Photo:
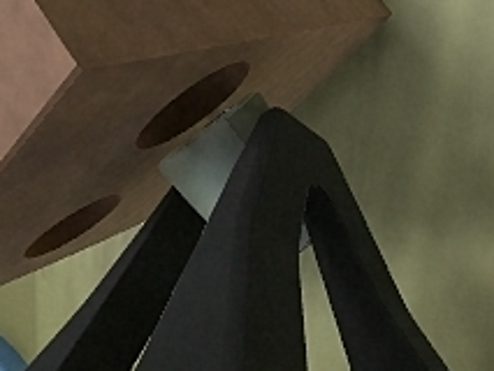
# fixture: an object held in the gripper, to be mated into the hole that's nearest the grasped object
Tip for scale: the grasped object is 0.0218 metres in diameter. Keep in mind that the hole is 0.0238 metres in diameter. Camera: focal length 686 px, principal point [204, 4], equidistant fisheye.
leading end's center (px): [206, 126]
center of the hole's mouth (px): [193, 106]
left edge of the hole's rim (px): [137, 148]
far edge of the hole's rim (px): [203, 119]
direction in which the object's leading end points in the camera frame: [-0.61, -0.78, 0.10]
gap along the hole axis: 4 mm
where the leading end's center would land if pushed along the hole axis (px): [194, 110]
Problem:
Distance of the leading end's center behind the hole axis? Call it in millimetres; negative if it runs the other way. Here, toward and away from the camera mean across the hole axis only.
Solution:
2
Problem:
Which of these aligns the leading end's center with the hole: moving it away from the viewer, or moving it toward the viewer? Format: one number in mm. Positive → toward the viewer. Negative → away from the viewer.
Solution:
2
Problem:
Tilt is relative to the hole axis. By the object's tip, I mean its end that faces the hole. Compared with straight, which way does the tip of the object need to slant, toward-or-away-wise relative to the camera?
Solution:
Away from the camera
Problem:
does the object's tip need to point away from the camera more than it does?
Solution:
yes
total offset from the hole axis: 2 mm
